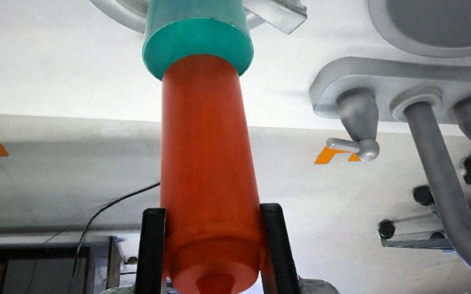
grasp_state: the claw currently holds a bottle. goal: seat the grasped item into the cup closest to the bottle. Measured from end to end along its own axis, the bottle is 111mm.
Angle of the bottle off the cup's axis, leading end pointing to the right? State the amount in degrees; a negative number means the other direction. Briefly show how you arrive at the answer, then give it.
Leading end at (200, 84)
50 mm back along its center line: (207, 173)
If it were straight, that would be at (206, 187)
The difference has a component of 2.1 px to the right
At about 2.64 px/mm, that's 2.1 / 2.64 = 0.8 mm
Its back end leans asin(0.8 / 50) = 1° that way, so its leading end points to the left
=> -1
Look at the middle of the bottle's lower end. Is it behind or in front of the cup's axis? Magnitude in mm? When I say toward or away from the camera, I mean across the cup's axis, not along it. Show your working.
Leading end at (200, 84), cup at (198, 57)
Gap along the axis ≈ 5.1 mm
Pushed straight in, it lands at (200, 75)
Its miss has a component of 18.2 px away from the viewer
Scale that way ≈ 1.46 px/mm
Offset = 18.2 / 1.46 = 12.5 mm
=> 12.5 mm behind
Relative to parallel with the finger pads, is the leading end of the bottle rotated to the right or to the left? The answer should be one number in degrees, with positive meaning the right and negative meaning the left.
-1
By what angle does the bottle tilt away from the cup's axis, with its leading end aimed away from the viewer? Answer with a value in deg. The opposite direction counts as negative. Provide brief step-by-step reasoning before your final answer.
If it were straight, the bottle would be seen about 53° from end-on
It's seen about 42° from end-on
Its back end leans 53 - 42 = 11° toward the viewer, so its leading end points away from the viewer
=> 11
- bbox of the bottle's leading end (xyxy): [161, 53, 239, 111]
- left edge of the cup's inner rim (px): (144, 59)
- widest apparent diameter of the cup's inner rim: 107 px
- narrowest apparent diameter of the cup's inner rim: 70 px
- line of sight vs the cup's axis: 49°
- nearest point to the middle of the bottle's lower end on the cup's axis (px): (198, 66)
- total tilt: 11°
